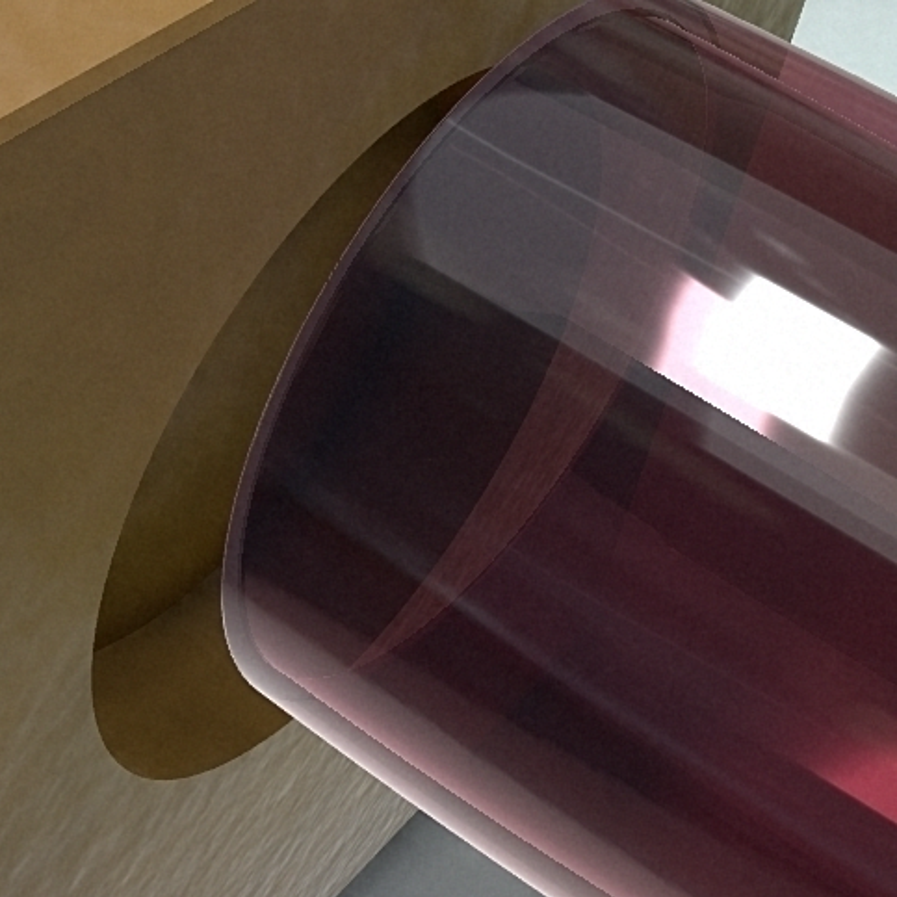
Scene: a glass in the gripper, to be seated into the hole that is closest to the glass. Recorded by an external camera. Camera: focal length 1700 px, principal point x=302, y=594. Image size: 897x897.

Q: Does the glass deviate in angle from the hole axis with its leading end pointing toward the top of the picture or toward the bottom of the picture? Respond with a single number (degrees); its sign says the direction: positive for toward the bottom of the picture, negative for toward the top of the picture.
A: -1

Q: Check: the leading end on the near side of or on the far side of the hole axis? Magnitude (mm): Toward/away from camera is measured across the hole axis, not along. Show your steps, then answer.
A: Leading end at x=489, y=371, hole at x=370, y=446
Gap along the axis ≈ 5.1 mm
Pushed straight in, it lands at x=447, y=346
Its miss has a component of 14.1 px to the far side
Scale that way ≈ 3.74 px/mm
Offset = 14.1 / 3.74 = 3.8 mm
Final answer: far side, 3.8 mm

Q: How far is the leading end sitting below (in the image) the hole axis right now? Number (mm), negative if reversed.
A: -12.1

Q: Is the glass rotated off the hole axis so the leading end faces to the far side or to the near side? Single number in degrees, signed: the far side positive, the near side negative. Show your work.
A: If it were straight, the glass would be seen about 71° from end-on
It's seen about 68° from end-on
Its rear end leans 71 - 68 = 3° to the near side, so its leading end points to the far side
Final answer: 3
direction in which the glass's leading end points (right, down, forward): [-0.75, -0.53, 0.40]
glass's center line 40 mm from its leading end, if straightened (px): x=856, y=587
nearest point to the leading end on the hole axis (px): x=412, y=472
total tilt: 3°
